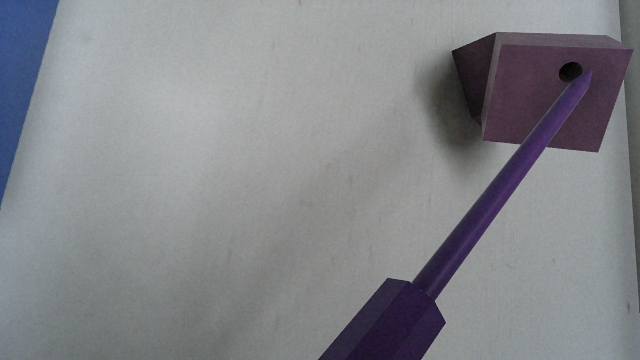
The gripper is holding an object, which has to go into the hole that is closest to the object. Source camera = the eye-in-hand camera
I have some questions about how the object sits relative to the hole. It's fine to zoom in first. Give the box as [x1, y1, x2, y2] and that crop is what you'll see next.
[520, 10, 640, 130]
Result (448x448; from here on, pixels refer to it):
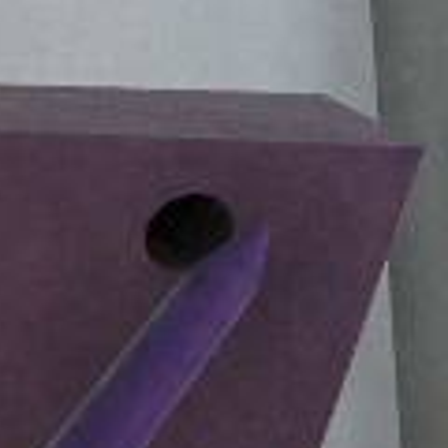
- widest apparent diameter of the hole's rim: 93 px
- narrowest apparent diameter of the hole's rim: 73 px
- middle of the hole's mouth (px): (188, 232)
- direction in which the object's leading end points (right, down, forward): [0.66, -0.54, 0.52]

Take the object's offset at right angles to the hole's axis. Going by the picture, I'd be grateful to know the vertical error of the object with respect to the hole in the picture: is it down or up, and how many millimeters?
Up, 3.2 mm
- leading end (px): (261, 230)
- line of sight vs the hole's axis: 17°

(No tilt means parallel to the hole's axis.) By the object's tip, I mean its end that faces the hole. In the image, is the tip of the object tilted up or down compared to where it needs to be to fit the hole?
up
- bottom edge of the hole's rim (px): (177, 271)

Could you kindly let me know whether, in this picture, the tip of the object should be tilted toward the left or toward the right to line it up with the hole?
The tip should be tilted toward the left.

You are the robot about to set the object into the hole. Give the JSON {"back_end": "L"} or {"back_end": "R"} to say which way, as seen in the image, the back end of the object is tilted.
{"back_end": "L"}
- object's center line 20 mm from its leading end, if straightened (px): (318, 280)
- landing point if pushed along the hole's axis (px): (231, 204)
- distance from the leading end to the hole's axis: 4.5 mm
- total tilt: 27°
